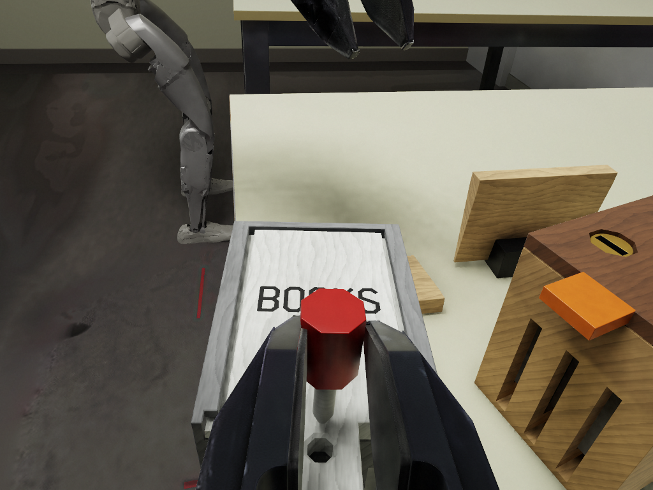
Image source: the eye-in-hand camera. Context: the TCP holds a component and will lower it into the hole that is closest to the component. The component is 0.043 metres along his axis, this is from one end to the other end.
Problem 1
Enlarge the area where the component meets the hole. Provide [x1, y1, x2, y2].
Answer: [270, 340, 420, 490]
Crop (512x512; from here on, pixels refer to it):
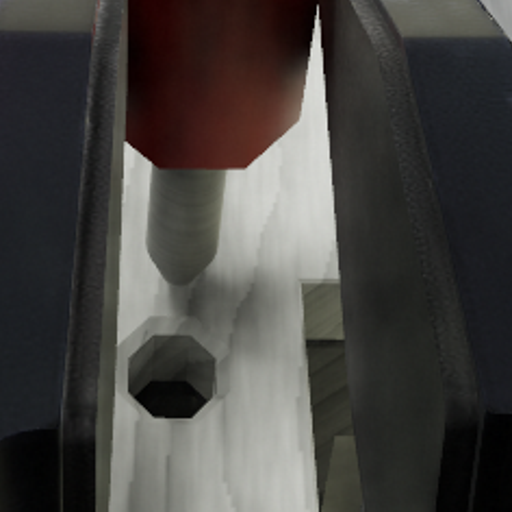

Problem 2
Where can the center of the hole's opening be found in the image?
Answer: [172, 368]

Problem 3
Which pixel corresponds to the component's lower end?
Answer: [179, 271]

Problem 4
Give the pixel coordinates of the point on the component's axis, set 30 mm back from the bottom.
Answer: [203, 25]

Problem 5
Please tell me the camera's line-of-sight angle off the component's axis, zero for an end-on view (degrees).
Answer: 34.4°

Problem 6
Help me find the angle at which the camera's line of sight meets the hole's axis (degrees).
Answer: 30.4°

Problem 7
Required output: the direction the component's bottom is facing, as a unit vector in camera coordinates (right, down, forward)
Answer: [-0.06, 0.81, 0.59]

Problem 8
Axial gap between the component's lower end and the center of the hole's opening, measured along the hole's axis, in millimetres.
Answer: 2 mm

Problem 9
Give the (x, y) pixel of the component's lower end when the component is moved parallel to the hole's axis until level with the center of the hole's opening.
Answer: [177, 287]

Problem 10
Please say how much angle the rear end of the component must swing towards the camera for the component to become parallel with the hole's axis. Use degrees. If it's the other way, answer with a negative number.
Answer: +1.1

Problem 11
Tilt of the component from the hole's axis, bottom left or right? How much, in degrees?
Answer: Left, 1.0°

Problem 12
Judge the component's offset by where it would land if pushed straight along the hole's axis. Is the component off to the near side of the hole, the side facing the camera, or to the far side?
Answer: far
